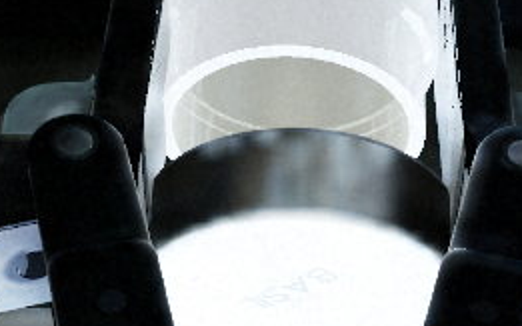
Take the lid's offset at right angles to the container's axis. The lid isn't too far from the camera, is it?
Yes, it is.
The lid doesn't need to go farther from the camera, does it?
No, it doesn't.
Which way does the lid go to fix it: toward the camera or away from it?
Toward the camera, 4.6 mm.
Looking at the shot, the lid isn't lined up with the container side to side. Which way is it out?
Right
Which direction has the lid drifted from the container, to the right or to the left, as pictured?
It has drifted to the right.
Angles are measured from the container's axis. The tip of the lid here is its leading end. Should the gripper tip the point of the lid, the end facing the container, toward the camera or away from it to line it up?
Away from it
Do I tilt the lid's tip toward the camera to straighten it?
No.
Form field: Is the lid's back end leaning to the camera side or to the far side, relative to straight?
The back end leans 2° to the far side.
